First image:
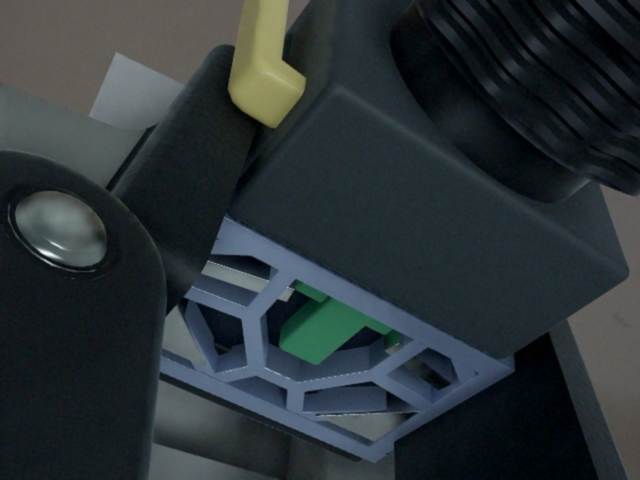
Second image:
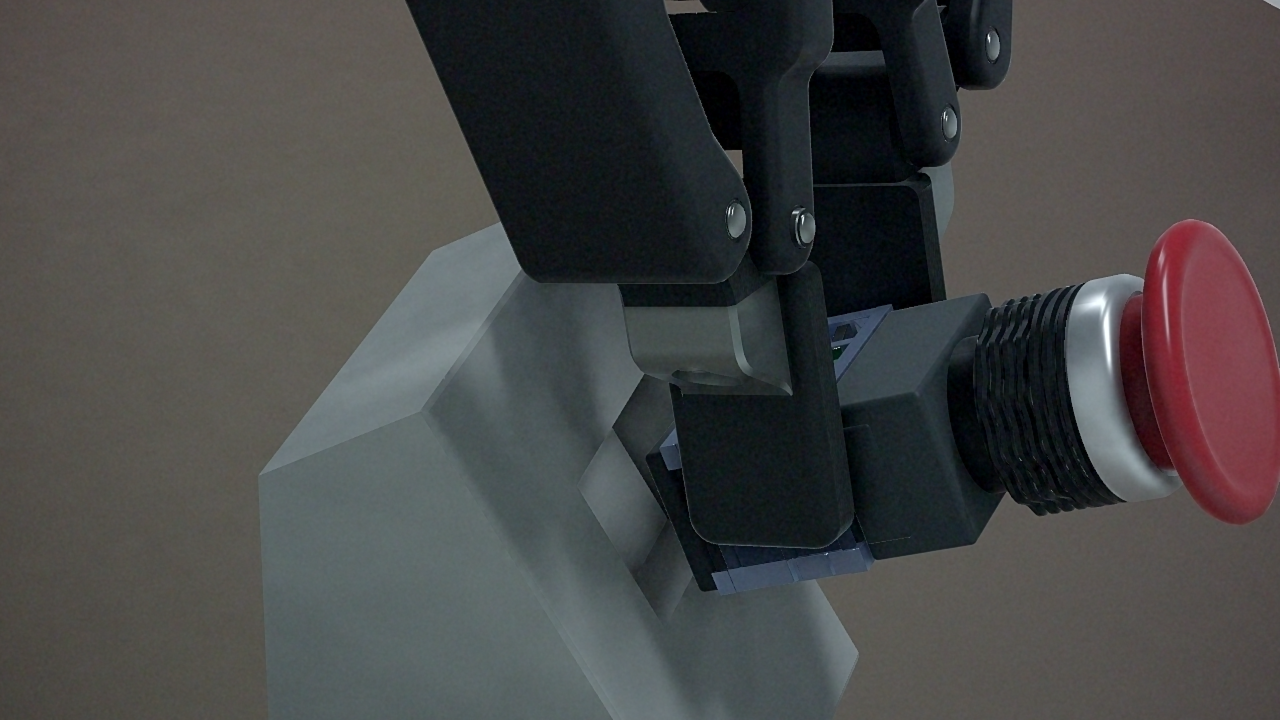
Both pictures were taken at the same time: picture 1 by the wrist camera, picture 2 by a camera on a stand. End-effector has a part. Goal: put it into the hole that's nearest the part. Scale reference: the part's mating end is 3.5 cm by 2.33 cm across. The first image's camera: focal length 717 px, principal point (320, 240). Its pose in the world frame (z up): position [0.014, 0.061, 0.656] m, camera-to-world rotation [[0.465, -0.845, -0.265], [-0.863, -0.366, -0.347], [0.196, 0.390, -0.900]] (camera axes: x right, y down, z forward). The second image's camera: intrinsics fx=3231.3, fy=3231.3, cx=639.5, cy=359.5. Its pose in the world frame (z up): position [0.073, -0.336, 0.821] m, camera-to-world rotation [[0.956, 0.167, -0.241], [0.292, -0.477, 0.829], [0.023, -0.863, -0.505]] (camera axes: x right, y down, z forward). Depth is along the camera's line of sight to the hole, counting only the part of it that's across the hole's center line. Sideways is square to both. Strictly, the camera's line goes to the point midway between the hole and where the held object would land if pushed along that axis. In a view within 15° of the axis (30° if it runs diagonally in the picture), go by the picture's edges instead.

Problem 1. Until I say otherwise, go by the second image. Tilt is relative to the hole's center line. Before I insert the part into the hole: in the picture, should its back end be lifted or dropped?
Lifted
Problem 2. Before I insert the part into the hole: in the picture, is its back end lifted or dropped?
Dropped
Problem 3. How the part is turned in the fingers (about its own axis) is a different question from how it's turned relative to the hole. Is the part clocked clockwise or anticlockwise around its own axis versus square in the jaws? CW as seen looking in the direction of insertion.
anticlockwise
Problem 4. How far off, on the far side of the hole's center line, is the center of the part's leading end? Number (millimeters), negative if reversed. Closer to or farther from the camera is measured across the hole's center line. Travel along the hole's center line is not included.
0.1
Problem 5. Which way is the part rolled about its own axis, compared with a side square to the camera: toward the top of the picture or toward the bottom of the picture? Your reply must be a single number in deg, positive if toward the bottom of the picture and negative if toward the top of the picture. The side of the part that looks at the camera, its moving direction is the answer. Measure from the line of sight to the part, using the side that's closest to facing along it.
23
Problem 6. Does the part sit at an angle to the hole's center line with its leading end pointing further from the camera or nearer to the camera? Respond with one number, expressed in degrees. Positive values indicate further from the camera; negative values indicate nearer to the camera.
1
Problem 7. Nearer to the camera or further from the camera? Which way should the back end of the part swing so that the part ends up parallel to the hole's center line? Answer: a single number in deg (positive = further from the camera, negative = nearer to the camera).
1
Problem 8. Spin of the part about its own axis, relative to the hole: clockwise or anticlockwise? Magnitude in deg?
3° clockwise
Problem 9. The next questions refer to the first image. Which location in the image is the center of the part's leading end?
(244, 336)
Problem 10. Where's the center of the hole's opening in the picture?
(214, 365)
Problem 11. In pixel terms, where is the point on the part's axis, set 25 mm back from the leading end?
(371, 214)
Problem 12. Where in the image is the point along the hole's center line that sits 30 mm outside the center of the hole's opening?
(330, 253)
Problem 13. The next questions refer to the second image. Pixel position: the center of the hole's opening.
(659, 490)
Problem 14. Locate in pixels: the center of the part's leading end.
(716, 465)
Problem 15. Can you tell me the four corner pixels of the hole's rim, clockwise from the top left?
(653, 358), (735, 494), (664, 628), (576, 485)
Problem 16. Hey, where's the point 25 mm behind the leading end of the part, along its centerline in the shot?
(875, 436)
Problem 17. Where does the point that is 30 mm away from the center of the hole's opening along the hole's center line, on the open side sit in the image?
(839, 423)
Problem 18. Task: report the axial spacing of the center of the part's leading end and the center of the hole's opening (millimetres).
9.9
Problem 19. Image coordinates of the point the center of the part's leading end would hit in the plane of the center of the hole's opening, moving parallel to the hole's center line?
(658, 487)
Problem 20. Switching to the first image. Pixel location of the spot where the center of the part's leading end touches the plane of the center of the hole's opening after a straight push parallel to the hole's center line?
(212, 367)
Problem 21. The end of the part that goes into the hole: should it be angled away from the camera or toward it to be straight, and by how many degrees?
Away from the camera, 9°
